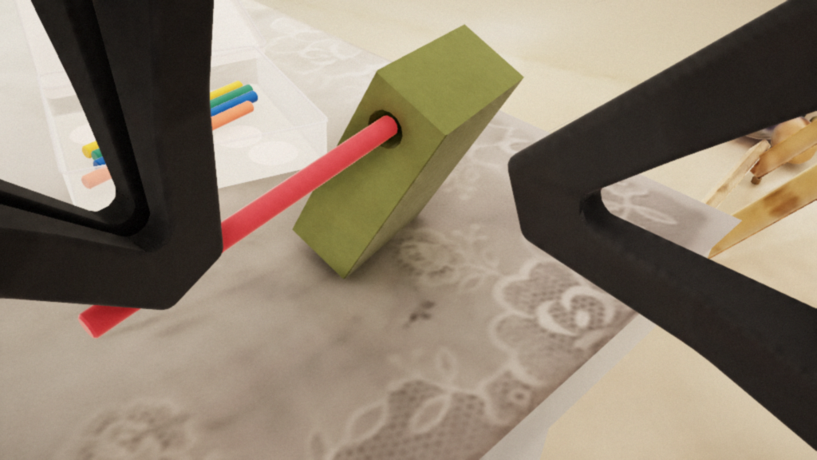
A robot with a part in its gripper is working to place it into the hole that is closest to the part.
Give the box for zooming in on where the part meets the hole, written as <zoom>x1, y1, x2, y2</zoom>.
<zoom>320, 50, 470, 200</zoom>
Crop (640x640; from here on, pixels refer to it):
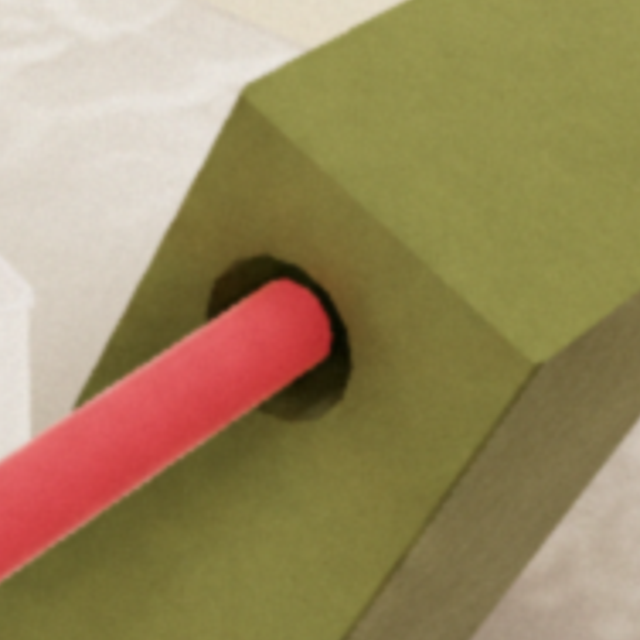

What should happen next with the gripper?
Swing the part's tail end 10 deg closer to the camera, pivoting on its leading end. Shift the part 2.9 mm farther from the camera. Then guide it straight in.
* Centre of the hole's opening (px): (278, 340)
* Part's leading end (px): (301, 318)
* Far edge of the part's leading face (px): (277, 333)
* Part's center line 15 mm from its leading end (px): (106, 448)
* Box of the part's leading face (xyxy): [267, 275, 336, 359]

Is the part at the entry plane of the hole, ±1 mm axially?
Yes
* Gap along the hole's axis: 0.6 mm
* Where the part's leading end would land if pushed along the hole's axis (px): (308, 313)
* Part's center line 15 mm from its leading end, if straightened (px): (131, 428)
